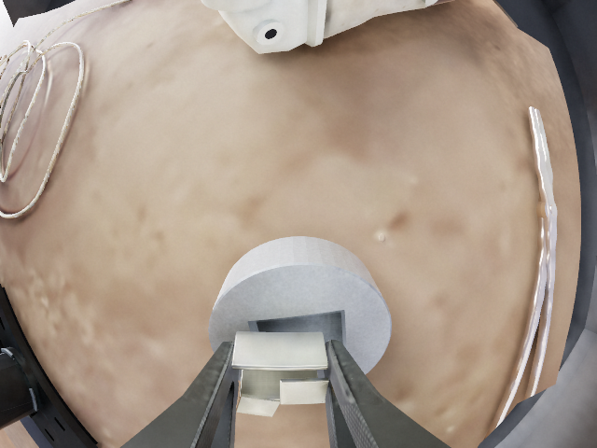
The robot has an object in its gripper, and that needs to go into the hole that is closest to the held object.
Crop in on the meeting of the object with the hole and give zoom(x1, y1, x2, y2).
zoom(150, 208, 390, 448)
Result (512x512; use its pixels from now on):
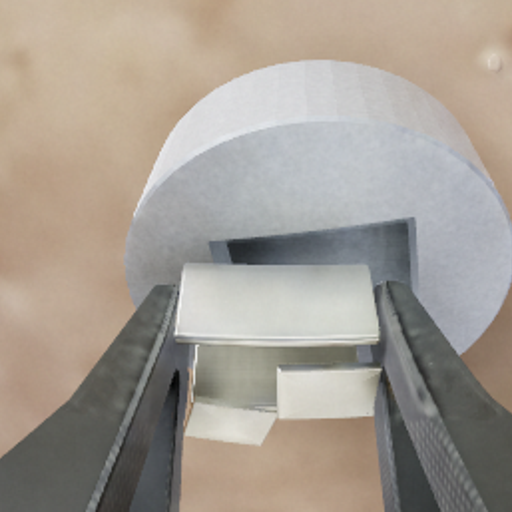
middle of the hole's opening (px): [321, 293]
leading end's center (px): [275, 299]
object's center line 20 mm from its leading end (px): [277, 390]
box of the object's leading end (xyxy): [185, 256, 366, 332]
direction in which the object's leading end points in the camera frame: [-0.06, -0.45, 0.89]
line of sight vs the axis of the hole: 44°
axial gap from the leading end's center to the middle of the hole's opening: 0.23 cm
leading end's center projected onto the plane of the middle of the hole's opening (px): [276, 291]

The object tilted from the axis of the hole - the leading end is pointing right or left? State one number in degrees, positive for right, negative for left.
-2

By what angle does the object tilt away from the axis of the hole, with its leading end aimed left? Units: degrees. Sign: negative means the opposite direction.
2

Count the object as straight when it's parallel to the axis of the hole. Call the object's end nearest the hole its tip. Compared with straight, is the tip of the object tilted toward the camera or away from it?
The tip is tilted 8° toward the camera.

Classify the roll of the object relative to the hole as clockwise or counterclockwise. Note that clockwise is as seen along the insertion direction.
clockwise

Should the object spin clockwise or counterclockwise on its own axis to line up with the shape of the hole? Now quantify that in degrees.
counterclockwise, 10°
